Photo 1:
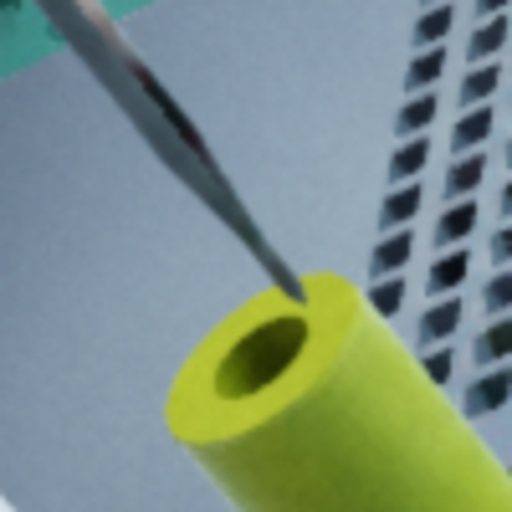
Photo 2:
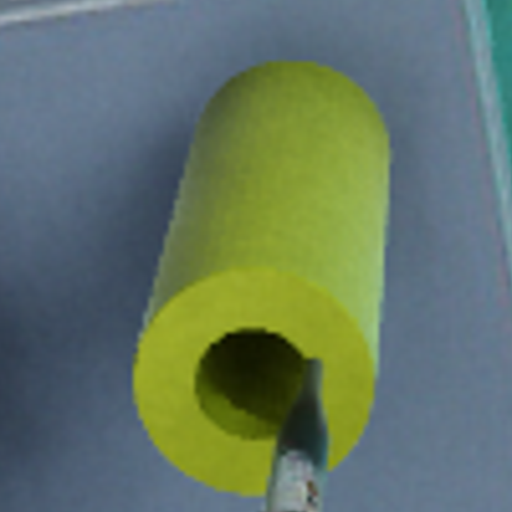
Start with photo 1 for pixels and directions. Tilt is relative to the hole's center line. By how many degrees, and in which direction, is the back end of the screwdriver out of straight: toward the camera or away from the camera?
2°, away from the camera

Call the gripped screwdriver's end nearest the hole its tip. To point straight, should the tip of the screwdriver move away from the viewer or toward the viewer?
away

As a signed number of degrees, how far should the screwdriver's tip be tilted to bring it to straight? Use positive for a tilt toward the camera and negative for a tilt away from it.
-2°

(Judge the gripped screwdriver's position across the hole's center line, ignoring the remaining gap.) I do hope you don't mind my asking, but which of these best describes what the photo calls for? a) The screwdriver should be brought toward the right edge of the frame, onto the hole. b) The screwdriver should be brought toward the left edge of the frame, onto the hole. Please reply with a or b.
b

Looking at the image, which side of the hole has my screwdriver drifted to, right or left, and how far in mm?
Right, 5 mm

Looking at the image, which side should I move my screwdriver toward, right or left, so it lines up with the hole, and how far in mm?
Left, 5 mm
